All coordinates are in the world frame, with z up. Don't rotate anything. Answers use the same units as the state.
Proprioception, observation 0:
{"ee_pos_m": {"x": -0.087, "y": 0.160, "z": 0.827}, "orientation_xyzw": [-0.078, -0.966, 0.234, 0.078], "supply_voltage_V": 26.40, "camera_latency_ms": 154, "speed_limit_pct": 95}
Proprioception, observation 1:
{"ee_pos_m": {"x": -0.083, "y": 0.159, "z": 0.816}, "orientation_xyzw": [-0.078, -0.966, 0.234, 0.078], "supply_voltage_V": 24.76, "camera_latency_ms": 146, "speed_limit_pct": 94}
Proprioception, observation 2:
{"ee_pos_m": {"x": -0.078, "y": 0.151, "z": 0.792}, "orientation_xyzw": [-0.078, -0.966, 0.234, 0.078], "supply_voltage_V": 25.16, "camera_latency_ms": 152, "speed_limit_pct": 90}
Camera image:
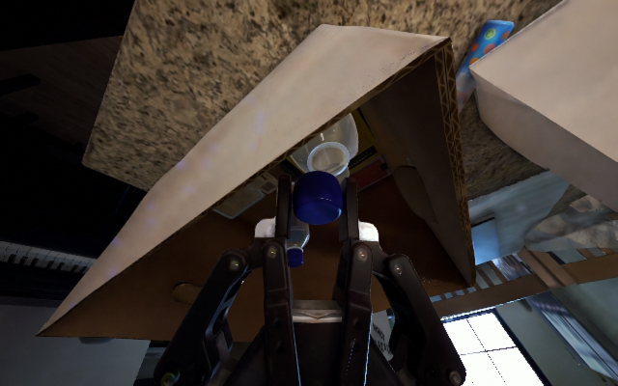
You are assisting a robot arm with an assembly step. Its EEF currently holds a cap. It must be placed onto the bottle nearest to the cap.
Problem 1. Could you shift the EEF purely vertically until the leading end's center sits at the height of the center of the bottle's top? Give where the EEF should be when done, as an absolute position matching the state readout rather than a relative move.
{"x": -0.078, "y": 0.151, "z": 0.784}

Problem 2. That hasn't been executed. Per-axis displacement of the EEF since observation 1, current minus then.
{"x": 0.005, "y": -0.008, "z": -0.024}
